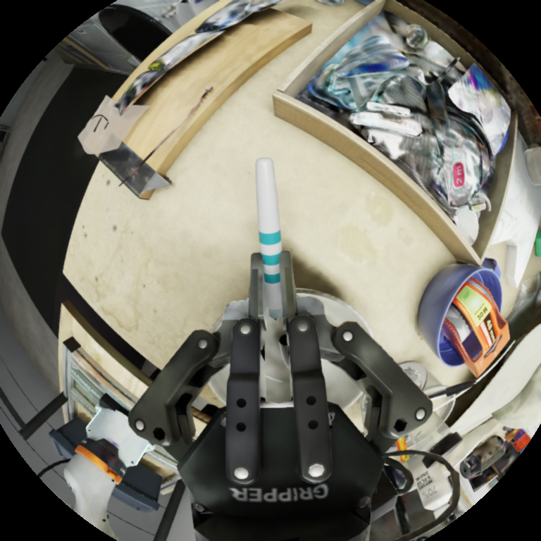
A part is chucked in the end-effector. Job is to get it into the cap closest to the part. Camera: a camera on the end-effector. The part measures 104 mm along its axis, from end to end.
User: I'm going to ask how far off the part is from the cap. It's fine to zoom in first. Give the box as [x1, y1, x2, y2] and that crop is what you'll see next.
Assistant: [230, 280, 330, 380]
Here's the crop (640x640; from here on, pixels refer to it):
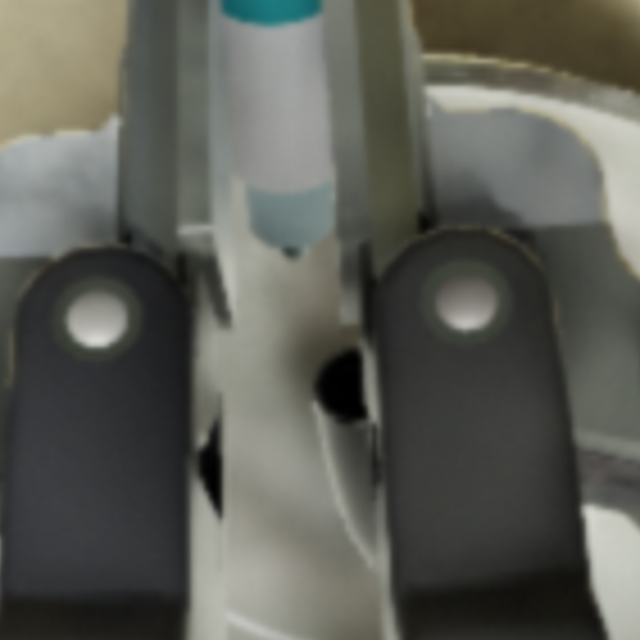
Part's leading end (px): [294, 255]
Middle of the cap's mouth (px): [361, 383]
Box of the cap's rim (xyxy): [318, 349, 404, 419]
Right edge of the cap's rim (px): [404, 375]
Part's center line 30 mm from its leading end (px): [278, 48]
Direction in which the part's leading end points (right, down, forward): [0.07, 0.80, 0.60]
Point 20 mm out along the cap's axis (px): [344, 288]
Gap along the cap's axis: 3.04 cm
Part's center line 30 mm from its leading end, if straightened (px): [251, 54]
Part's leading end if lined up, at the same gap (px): [334, 231]
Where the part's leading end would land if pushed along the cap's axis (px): [327, 406]

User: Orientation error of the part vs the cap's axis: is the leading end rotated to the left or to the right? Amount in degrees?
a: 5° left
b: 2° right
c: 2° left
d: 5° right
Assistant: a

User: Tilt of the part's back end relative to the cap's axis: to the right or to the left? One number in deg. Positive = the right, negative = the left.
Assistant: 5

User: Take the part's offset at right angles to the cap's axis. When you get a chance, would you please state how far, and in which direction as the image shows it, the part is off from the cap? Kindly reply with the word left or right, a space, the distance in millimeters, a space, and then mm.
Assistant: left 4.7 mm

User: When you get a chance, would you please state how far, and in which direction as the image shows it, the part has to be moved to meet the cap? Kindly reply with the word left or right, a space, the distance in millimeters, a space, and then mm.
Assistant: right 4.7 mm
